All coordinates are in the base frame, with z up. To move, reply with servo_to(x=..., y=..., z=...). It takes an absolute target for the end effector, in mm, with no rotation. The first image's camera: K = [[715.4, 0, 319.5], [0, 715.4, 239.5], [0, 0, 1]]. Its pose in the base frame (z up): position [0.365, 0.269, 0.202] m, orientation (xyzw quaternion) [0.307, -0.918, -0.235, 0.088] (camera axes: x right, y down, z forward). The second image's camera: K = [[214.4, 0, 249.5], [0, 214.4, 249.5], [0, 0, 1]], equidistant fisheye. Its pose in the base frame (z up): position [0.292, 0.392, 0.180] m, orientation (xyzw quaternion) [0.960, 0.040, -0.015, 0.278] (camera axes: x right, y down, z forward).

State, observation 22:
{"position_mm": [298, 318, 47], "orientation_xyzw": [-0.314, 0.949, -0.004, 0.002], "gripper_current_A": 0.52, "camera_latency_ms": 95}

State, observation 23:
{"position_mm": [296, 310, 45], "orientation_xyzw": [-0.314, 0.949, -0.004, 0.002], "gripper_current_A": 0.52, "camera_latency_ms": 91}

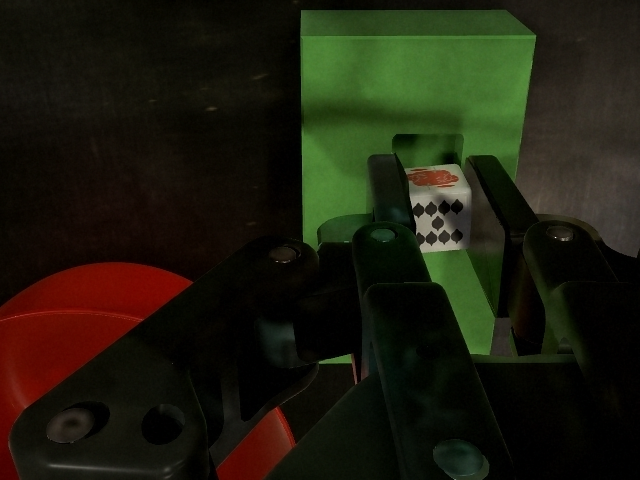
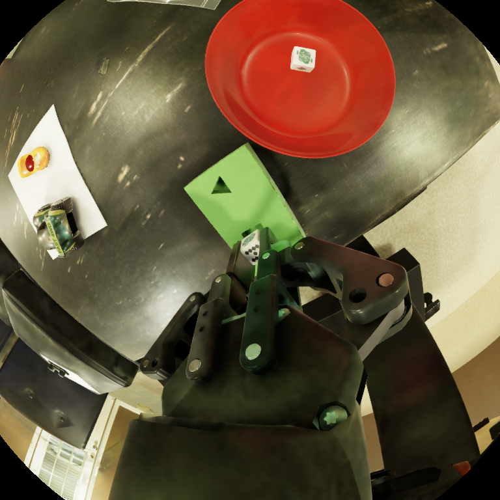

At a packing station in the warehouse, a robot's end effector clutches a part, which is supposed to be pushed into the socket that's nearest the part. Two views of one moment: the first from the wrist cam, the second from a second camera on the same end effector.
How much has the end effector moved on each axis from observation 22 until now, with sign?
[-2, -8, -2]
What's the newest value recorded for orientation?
[-0.314, 0.949, -0.004, 0.002]
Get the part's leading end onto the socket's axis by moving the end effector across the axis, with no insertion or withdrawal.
servo_to(x=296, y=307, z=45)
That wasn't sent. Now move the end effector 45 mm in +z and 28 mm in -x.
servo_to(x=268, y=310, z=90)
